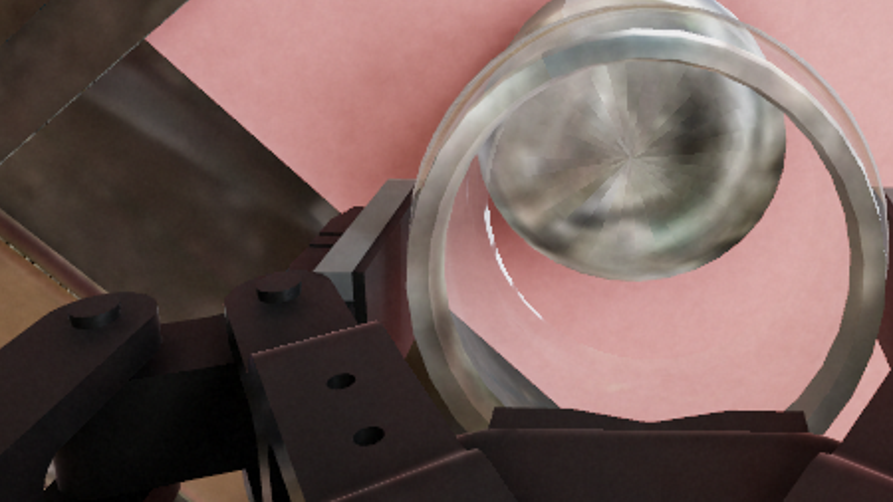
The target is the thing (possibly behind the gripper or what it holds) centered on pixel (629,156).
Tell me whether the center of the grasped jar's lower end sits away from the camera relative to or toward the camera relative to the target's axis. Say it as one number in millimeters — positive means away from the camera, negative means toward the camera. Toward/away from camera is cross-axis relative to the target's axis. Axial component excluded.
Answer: 3.5

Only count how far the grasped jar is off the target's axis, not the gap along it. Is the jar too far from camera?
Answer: Yes

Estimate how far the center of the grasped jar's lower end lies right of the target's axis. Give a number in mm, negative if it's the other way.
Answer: 5.5

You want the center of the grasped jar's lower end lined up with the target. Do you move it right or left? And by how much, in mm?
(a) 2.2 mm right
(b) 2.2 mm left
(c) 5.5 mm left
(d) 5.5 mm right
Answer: c

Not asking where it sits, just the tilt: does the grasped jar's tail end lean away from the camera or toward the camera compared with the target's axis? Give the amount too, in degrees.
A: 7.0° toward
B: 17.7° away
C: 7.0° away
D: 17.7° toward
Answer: D

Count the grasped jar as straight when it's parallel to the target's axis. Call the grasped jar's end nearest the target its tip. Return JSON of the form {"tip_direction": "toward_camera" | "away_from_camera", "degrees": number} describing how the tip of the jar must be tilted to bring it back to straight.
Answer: {"tip_direction": "toward_camera", "degrees": 17.7}
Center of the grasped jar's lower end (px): [652, 197]
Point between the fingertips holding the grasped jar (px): [650, 230]
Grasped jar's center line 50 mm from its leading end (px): [648, 253]
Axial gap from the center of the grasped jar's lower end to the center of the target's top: 11.9 mm
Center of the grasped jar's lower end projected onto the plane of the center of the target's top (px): [653, 172]
